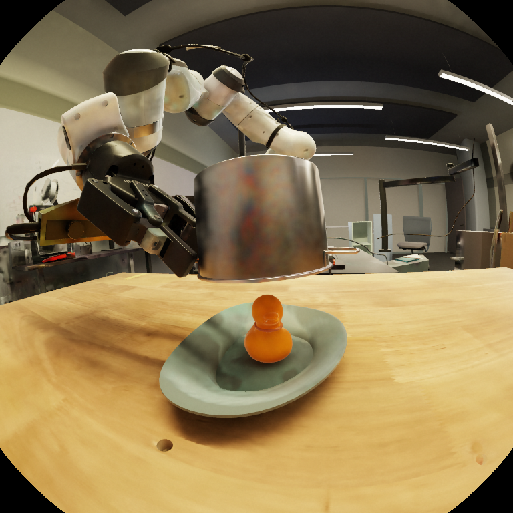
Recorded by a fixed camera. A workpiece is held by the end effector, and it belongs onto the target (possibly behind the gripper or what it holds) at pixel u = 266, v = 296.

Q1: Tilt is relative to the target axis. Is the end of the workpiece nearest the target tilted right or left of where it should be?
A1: right
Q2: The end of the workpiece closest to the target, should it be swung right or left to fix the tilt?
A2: It should be swung left.
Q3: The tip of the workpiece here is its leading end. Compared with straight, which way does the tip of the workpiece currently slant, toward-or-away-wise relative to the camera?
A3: Toward the camera
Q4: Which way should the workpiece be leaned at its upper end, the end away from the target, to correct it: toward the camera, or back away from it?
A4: Toward the camera
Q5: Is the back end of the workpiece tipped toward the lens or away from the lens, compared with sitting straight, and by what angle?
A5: Away from the lens, 3°
